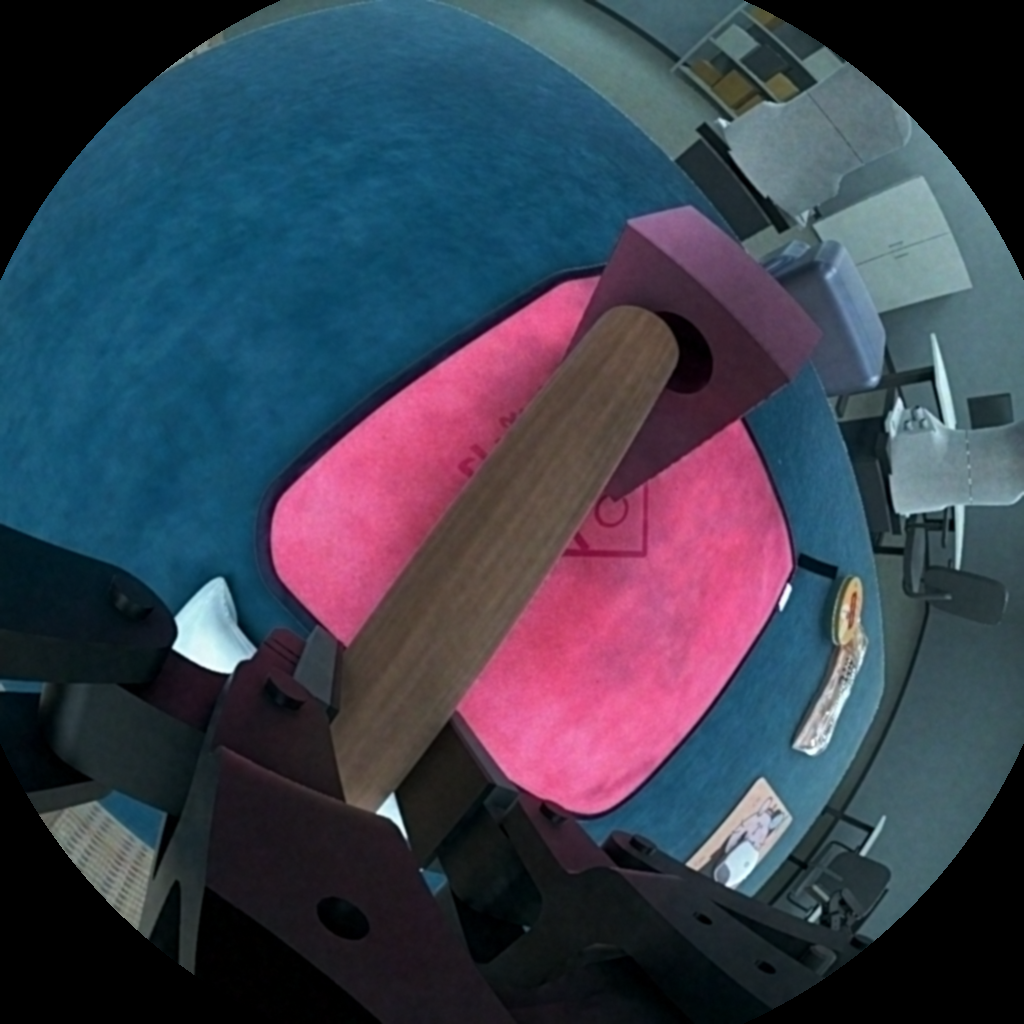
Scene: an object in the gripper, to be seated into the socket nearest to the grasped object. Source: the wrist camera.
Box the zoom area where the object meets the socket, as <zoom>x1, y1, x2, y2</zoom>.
<zoom>270, 100, 820, 650</zoom>
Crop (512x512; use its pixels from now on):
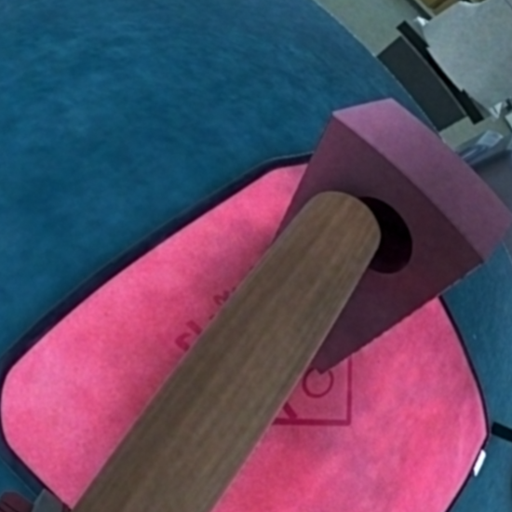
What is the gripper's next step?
Tilt the object's back end 14° toward the top of the picture, pivoting on its leading end. Shift the object 8.7 mm toward the bottom of the picture and 4.1 mm to the near side. Then slide it straight in.
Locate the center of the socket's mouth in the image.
(374, 236)
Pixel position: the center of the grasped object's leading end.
(344, 222)
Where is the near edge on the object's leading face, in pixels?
(368, 204)
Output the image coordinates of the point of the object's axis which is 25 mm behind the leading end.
(308, 274)
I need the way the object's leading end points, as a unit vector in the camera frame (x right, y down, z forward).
[0.56, -0.79, 0.26]
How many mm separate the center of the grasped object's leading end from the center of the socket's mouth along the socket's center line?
3.2 mm
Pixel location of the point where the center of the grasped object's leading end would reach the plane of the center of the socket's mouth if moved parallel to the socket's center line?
(350, 218)
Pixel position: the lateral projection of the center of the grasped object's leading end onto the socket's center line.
(369, 240)
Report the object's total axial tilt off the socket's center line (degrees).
14
